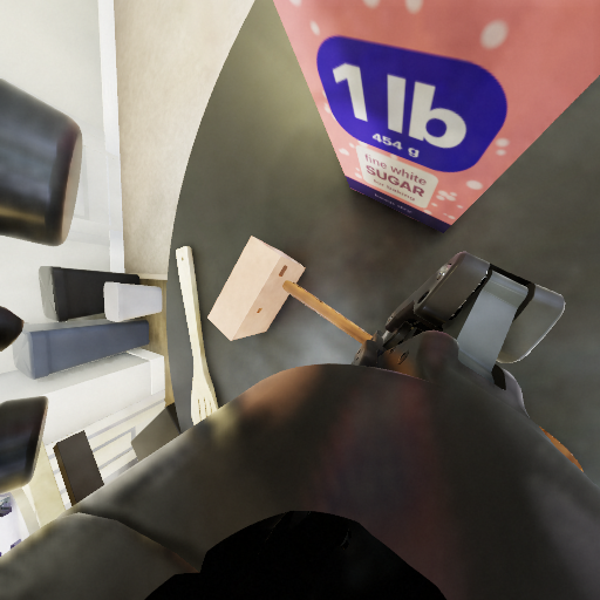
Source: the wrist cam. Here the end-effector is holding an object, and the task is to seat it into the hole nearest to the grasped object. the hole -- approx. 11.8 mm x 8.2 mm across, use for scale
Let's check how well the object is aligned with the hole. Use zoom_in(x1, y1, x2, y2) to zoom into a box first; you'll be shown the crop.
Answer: zoom_in(220, 240, 340, 360)
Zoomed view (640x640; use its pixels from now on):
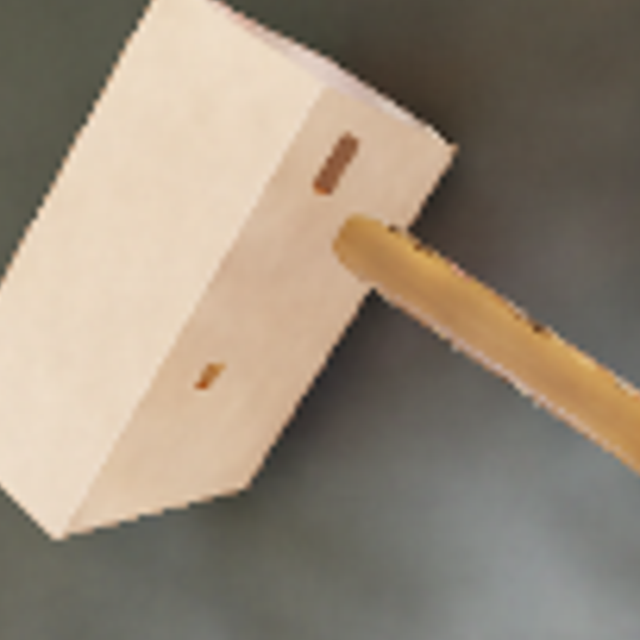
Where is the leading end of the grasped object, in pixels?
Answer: [345, 230]
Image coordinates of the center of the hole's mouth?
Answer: [336, 164]
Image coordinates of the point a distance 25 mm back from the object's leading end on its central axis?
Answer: [463, 311]
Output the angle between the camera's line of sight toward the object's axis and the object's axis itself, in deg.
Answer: 69 degrees
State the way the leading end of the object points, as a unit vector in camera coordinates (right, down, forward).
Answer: [-0.79, -0.56, 0.25]
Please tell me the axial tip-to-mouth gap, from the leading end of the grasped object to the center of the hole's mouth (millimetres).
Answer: 9.8 mm
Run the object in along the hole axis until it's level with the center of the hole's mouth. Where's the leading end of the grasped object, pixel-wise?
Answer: [303, 199]
